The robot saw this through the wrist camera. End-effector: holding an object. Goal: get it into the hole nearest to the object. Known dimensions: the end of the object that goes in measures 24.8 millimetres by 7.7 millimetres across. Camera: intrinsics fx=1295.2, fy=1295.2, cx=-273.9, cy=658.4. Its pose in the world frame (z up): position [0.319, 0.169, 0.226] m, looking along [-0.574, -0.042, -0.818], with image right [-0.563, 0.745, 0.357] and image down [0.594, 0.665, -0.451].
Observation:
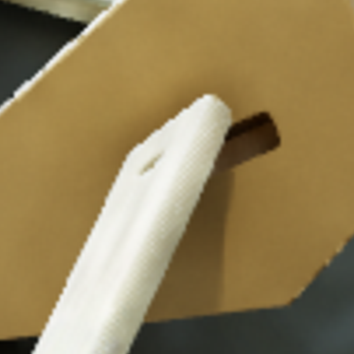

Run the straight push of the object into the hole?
No. Tilt the object's back end 4° left and 8° up in the image, pivoting on its leading end. Turn it 13° clockwise, as seen from its back end. Shift the object 0.0082 m right and 0.0042 m down in the image. Then guide it straight in.

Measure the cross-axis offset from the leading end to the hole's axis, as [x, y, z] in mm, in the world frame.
[-0.6, 9.1, -0.4]

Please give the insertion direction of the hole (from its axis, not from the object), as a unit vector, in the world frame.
[-1.00, -0.07, 0.00]

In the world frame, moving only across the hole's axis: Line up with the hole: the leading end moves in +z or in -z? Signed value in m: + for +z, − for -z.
-0.0004
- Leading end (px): (181, 131)
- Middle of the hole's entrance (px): (218, 152)
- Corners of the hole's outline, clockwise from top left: (157, 159), (268, 108), (284, 145), (173, 192)
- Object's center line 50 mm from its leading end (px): (111, 270)
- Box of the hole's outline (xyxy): [157, 108, 284, 192]
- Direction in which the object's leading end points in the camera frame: [0.45, -0.75, 0.49]
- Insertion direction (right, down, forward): [0.51, -0.64, 0.58]
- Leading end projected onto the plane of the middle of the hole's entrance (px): (186, 124)
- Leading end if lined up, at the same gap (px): (213, 159)
